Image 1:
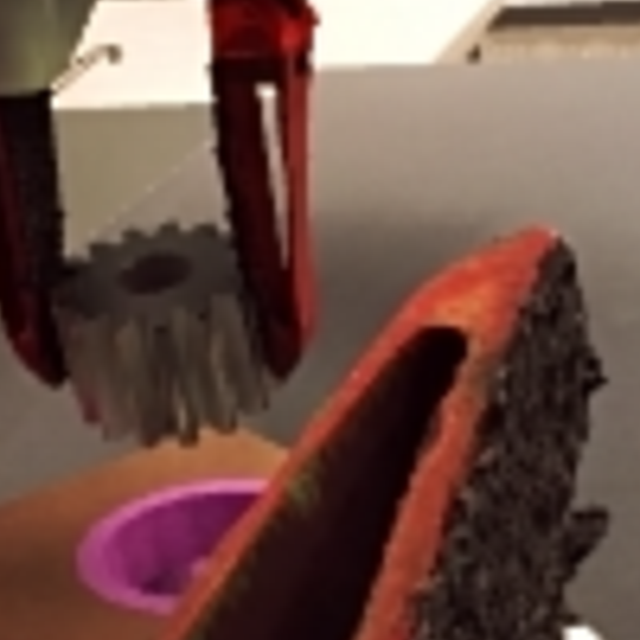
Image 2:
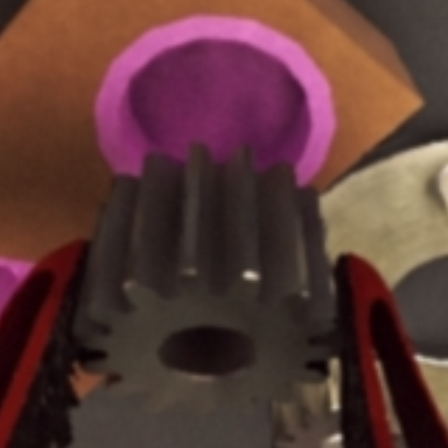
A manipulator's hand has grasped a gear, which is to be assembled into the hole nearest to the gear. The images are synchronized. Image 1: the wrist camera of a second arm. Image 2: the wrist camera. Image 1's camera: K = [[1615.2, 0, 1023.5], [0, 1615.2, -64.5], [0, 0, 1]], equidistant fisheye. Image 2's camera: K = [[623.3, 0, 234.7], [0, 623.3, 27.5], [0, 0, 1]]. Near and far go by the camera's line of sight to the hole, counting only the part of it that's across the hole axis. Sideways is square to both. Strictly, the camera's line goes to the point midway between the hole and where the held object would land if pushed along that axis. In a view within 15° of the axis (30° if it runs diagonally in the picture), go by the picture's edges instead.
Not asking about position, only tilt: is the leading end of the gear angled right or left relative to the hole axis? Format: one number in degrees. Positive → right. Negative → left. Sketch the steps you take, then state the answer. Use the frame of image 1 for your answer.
Leading end at (182, 387)
20 mm back along its center line: (159, 297)
If it were straight, that would be at (165, 289)
The difference has a component of 6.4 px left
At about 5.11 px/mm, that's 6.4 / 5.11 = 1.3 mm
Its tail end leans asin(1.3 / 20) = 4° that way, so its leading end points right
Answer: +4

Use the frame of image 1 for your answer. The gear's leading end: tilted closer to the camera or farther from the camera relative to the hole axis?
farther
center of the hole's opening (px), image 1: (211, 540)
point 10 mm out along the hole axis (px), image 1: (201, 496)
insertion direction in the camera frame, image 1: [0.02, 0.99, 0.13]
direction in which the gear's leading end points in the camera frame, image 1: [-0.02, 0.95, 0.31]
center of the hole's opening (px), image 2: (214, 125)
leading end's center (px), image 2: (212, 220)
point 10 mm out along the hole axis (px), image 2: (213, 150)
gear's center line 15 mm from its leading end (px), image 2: (210, 293)
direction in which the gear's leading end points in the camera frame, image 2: [-0.01, -0.56, 0.83]
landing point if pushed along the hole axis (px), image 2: (216, 125)
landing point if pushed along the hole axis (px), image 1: (213, 540)

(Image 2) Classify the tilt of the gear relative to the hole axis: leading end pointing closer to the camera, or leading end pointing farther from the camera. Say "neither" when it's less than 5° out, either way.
closer
